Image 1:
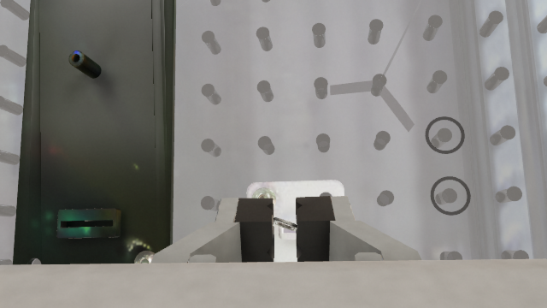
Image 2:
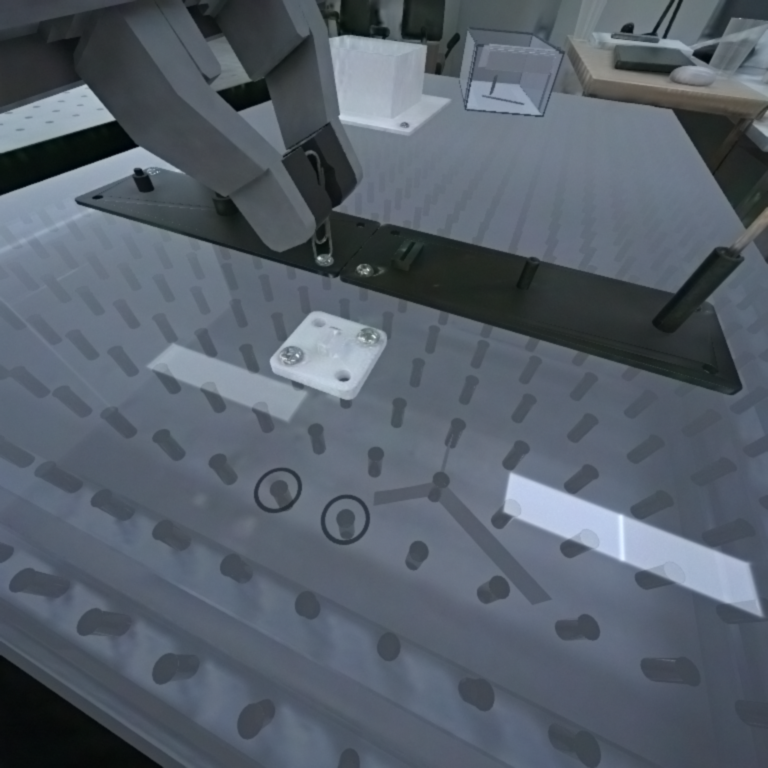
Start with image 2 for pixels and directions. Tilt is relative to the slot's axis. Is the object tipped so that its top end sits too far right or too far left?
left
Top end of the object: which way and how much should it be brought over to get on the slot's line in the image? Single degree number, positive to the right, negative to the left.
2°
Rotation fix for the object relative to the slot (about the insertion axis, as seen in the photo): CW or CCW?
CCW
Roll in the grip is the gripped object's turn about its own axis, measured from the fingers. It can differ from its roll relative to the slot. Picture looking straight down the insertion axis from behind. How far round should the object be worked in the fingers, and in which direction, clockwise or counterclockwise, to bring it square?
21° counterclockwise
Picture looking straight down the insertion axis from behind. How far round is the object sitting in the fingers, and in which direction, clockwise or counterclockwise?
21° clockwise
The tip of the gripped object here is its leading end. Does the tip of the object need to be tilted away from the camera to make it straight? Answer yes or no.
no
